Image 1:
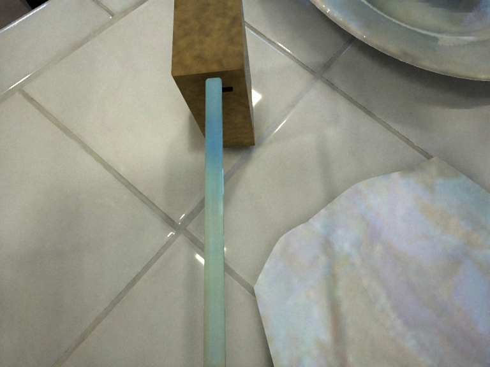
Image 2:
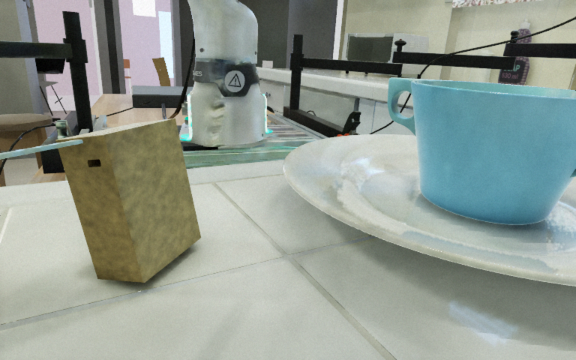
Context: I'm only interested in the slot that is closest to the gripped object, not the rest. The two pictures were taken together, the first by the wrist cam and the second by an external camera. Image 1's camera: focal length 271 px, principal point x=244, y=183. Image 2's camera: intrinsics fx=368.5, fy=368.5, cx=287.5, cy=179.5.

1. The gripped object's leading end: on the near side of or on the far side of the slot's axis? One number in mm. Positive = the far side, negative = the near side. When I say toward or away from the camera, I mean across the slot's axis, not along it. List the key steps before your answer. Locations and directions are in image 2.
Image 2: leading end at x=78, y=141, slot at x=94, y=163
Image 1: leading end at x=213, y=79, slot at x=224, y=89
Let g be the gap along the axis, d the offset away from image 2's camera, and s the offset downward in image 2
s ≈ -8.1 mm
In image 2 it looks 1.8 mm out along the axis: 0.76 g + 0.65 d + 0.03 s = 1.8
In image 1 it looks -3.1 mm across the axis (right is positive): -0.96 d + 0.28 s = -3.1
Solving: g = 1.9 mm, d = 0.9 mm
=> +0.9

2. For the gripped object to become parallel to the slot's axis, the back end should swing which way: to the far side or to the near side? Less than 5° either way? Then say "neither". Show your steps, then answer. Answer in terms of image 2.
If it were straight, the gripped object would be seen about 50° from end-on
It's seen about 50° from end-on
Its back end leans 50 - 50 = 0°
=> neither
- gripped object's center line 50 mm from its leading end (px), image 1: x=213, y=251
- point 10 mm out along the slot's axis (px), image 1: x=225, y=116
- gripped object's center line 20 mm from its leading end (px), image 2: x=16, y=154
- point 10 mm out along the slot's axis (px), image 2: x=68, y=171
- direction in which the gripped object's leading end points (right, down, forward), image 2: [0.34, -0.28, 0.90]
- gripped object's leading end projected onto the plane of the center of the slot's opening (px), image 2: x=83, y=140
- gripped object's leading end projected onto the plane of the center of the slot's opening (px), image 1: x=213, y=74

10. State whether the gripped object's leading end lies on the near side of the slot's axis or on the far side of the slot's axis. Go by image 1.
near side

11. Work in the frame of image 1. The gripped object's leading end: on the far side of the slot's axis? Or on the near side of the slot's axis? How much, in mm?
near side, 7.4 mm
